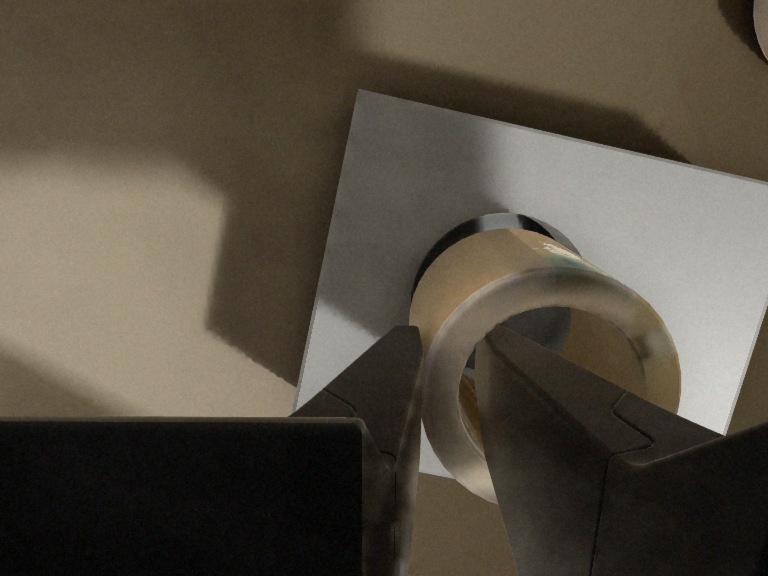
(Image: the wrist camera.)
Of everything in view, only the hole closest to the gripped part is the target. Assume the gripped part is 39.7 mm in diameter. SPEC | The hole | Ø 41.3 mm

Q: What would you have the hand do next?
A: Swing the gripped part's tail end 3° up in the image, pivoting on its leading end. Move the gripped part 2 mm right and 1 mm up in the image. Then guide it straight in.
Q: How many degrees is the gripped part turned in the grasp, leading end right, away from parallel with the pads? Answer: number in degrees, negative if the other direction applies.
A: 0
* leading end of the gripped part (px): (504, 322)
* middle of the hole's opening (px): (502, 304)
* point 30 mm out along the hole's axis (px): (533, 337)
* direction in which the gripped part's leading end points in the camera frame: [0.00, -0.23, 0.97]
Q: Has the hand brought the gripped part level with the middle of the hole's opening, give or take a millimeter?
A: no
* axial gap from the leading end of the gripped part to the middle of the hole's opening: 11 mm
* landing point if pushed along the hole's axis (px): (494, 311)
